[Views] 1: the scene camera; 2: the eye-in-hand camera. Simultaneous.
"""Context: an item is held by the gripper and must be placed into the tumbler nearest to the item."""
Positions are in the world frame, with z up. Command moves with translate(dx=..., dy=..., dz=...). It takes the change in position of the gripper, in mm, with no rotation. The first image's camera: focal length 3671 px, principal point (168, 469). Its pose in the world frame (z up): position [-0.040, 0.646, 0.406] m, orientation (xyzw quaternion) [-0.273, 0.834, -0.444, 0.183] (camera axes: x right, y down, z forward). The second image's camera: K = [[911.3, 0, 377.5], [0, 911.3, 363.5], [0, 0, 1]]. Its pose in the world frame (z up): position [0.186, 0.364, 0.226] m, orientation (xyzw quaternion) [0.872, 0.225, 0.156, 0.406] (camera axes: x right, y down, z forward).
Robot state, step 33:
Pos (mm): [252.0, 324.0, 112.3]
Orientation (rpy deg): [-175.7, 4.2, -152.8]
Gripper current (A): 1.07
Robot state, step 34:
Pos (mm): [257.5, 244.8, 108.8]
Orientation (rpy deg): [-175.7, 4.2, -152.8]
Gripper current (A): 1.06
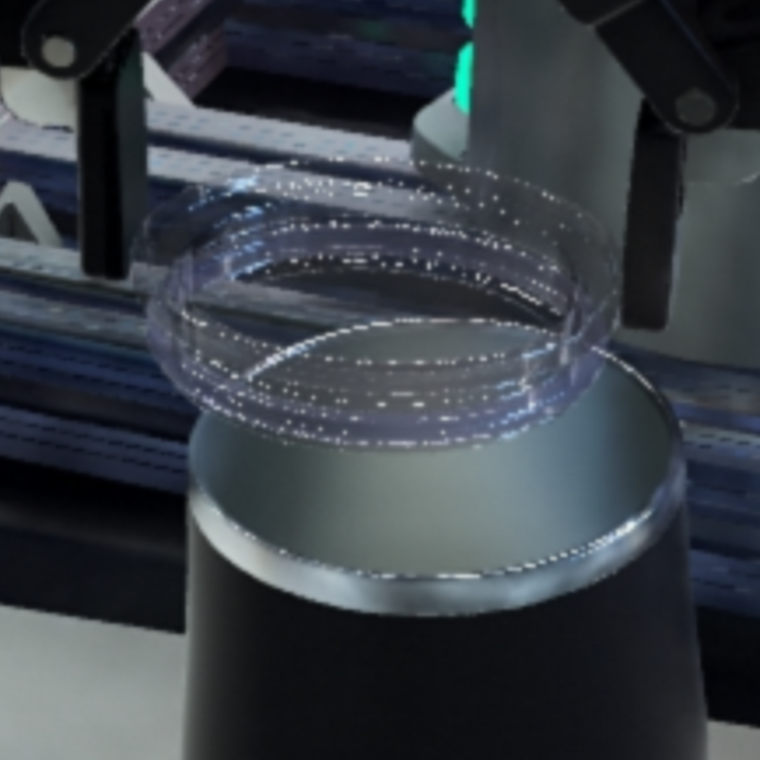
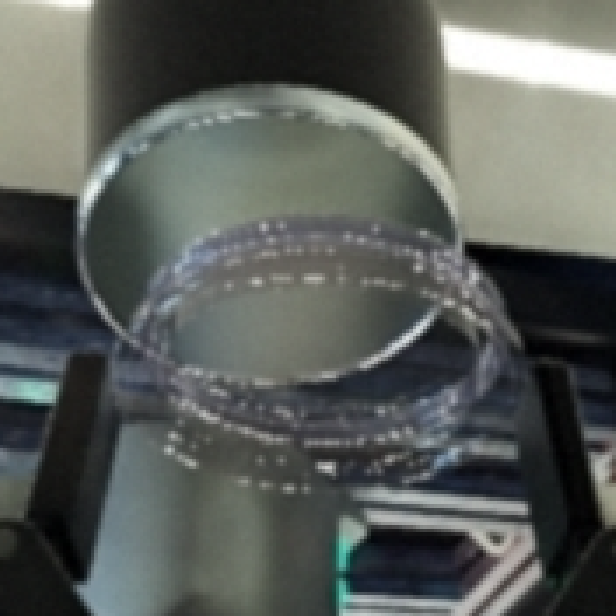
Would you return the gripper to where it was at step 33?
translate(dx=-5.5, dy=79.2, dz=3.5)
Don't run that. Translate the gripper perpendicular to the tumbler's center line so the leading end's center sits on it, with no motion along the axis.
translate(dx=-10.1, dy=-1.3, dz=0.0)
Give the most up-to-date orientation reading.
[-175.7, 4.2, -152.8]
